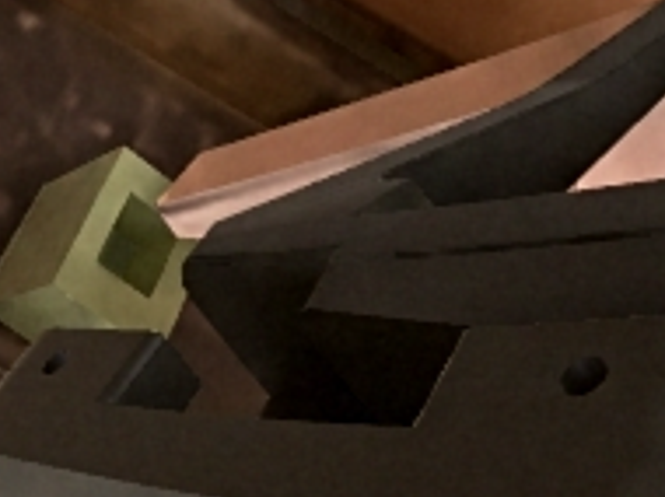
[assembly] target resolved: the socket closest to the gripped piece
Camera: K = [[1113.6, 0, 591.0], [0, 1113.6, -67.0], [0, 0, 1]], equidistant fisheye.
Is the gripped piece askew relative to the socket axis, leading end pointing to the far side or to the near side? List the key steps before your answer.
If it were straight, the gripped piece would be seen about 33° from end-on
It's seen about 38° from end-on
Its rear end leans 38 - 33 = 5° to the far side, so its leading end points to the near side
=> near side

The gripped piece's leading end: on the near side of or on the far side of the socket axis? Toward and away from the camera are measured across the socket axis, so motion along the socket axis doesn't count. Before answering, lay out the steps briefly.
Leading end at [188, 194], socket at [139, 245]
Gap along the axis ≈ 10.3 mm
Pushed straight in, it lands at [164, 204]
Its miss has a component of 38.2 px to the far side
Scale that way ≈ 3.95 px/mm
Offset = 38.2 / 3.95 = 9.7 mm
=> far side

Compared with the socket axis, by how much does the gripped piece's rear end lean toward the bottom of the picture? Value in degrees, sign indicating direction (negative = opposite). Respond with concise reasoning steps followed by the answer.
Leading end at [188, 194]
50 mm back along its center line: [363, 174]
If it were straight, that would be at [333, 135]
The difference has a component of 47.2 px toward the bottom of the picture
At about 5.71 px/mm, that's 47.2 / 5.71 = 8.3 mm
Its rear end leans asin(8.3 / 50) = 10° that way, so its leading end points toward the top of the picture
=> 10

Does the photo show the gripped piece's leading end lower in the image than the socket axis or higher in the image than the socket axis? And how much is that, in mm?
6.3 mm higher

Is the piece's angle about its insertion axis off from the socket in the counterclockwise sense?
No.

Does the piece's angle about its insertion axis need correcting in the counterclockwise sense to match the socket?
Yes.
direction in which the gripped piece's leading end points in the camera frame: [-0.85, 0.22, 0.48]
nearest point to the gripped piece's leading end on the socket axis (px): [163, 237]
